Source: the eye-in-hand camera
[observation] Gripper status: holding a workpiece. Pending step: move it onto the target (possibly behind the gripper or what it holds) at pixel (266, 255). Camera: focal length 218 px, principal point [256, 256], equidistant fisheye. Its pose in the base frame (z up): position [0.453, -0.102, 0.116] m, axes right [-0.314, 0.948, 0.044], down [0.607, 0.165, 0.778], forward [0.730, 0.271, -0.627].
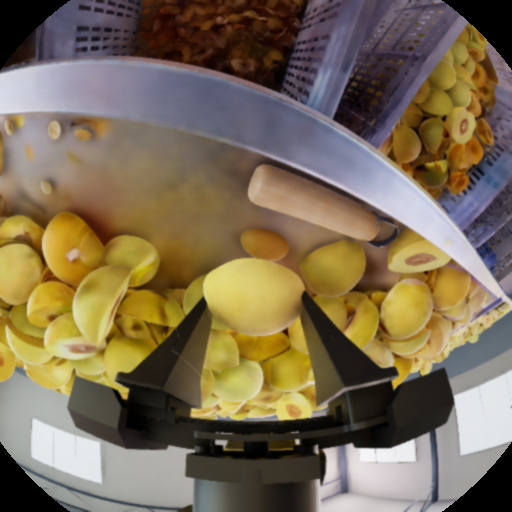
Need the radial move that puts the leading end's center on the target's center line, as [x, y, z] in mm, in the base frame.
[-3.6, 8.7, 0.0]

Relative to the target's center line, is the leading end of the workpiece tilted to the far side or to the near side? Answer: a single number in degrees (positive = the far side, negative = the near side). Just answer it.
8

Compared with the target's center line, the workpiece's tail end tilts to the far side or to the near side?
near side

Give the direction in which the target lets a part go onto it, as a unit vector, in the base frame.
[0.00, 0.00, -1.00]

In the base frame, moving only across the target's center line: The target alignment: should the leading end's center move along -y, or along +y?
+y

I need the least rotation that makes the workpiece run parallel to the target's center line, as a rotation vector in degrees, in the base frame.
[-3, 7, 0]

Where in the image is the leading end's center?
[255, 292]

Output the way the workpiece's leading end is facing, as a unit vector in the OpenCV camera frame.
[-0.03, -0.69, 0.73]

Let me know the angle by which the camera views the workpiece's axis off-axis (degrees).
53

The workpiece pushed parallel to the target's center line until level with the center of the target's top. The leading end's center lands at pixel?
[253, 256]
